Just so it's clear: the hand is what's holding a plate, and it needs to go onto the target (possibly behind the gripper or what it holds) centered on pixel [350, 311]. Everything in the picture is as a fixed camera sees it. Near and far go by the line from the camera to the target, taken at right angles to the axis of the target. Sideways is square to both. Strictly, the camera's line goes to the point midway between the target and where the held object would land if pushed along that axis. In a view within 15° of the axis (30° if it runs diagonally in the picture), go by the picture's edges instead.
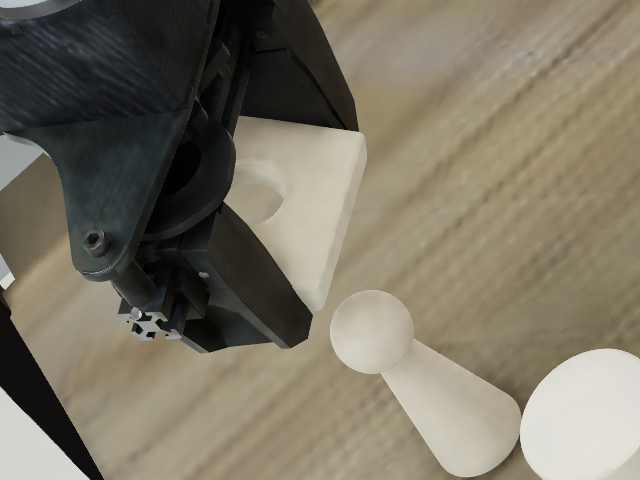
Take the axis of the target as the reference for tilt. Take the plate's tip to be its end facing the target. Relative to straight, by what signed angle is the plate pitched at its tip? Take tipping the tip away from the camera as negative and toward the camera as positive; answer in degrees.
-22°
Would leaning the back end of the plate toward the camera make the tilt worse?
Yes
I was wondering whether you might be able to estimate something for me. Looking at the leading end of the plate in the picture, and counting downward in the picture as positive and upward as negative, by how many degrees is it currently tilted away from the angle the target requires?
+19°
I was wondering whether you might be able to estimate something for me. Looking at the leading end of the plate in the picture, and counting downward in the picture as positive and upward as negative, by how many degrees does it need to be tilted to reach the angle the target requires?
-19°
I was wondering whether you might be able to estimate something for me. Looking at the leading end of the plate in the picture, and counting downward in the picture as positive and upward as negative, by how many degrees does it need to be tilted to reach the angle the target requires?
-19°
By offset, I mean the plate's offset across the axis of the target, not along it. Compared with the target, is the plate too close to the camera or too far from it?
Too far
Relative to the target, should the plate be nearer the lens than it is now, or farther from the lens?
Nearer
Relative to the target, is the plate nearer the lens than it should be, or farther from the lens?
Farther
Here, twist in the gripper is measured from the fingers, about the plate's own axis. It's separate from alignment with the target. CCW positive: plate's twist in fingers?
-3°
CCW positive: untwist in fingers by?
+3°
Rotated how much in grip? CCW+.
-3°
